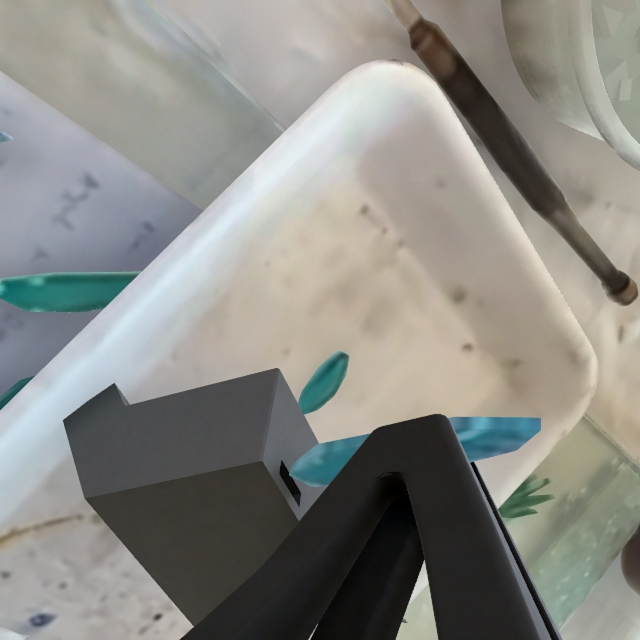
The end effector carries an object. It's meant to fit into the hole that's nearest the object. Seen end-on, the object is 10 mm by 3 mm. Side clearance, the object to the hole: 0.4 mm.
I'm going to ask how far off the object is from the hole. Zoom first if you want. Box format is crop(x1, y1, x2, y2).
crop(240, 400, 400, 560)
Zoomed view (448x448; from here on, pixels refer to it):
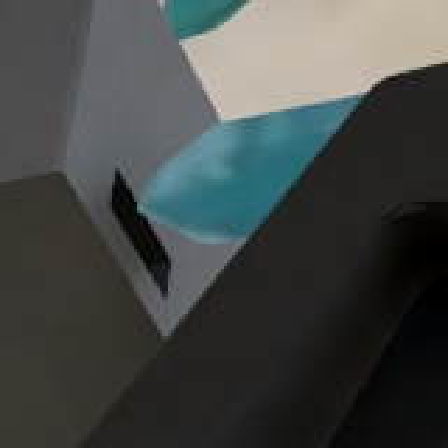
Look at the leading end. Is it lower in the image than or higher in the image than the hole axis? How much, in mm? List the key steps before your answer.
Leading end at x=147, y=202, hole at x=141, y=234
Gap along the axis ≈ 1.8 mm
Pushed straight in, it lands at x=124, y=206
Its miss has a component of 30.2 px up in the image
Scale that way ≈ 13.94 px/mm
Offset = 30.2 / 13.94 = 2.2 mm
Answer: 2.2 mm higher
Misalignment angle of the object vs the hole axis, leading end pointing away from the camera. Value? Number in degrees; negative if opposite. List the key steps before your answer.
If it were straight, the object would be seen about 69° from end-on
It's seen about 56° from end-on
Its rear end leans 69 - 56 = 13° toward the camera, so its leading end points away from the camera
Answer: 13
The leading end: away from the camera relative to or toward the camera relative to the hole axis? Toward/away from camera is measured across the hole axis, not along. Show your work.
Leading end at x=147, y=202, hole at x=141, y=234
Gap along the axis ≈ 1.8 mm
Pushed straight in, it lands at x=124, y=206
Its miss has a component of 11.2 px toward the camera
Scale that way ≈ 4.9 px/mm
Offset = 11.2 / 4.9 = 2.3 mm
Answer: toward
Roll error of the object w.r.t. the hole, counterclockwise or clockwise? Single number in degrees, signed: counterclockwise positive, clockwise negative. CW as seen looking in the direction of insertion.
-1
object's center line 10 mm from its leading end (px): x=264, y=180
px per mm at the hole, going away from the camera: 4.8
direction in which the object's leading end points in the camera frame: [-0.84, 0.26, 0.48]
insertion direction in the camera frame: [-0.93, 0.25, 0.27]
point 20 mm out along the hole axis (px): x=400, y=182
